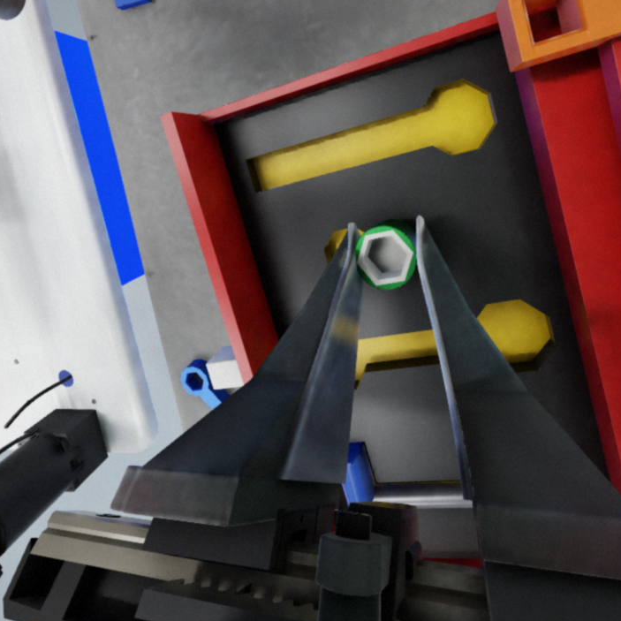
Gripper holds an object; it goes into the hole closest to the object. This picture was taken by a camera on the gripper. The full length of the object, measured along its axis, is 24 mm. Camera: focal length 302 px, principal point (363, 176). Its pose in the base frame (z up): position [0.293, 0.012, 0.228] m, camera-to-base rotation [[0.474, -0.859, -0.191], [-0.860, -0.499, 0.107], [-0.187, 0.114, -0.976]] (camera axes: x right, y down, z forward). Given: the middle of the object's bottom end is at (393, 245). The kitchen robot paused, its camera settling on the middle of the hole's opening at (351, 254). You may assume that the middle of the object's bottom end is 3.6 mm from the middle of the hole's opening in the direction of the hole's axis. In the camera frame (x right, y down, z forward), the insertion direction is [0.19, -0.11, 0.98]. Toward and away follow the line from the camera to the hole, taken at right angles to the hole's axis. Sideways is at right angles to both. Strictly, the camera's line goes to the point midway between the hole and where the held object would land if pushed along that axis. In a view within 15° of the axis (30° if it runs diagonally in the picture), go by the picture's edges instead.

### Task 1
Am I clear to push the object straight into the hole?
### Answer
Not yet. Tilt the object's rear end 5° to the right and 7° further from the camera, pivoting on its leading end. Shift the object 1.46 cm to the left and 1.40 cm further from the camera. Then slide it straight in.
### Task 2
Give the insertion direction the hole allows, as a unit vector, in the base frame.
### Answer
[0.00, 0.00, -1.00]
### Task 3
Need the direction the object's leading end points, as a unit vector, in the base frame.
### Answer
[-0.12, -0.10, -0.99]
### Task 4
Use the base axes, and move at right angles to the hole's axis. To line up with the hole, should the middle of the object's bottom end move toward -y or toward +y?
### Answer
+y
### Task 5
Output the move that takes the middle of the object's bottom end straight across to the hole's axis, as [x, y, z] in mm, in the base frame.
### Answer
[-15.3, 13.2, 0.0]
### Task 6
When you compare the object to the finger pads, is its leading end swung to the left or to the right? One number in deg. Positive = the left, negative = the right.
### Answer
0
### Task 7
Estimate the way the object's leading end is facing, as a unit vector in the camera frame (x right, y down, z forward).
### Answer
[0.22, 0.04, 0.98]
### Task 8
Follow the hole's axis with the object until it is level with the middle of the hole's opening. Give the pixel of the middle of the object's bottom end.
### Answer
(393, 242)
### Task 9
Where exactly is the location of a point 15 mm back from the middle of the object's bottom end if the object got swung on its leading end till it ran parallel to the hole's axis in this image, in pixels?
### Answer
(389, 258)
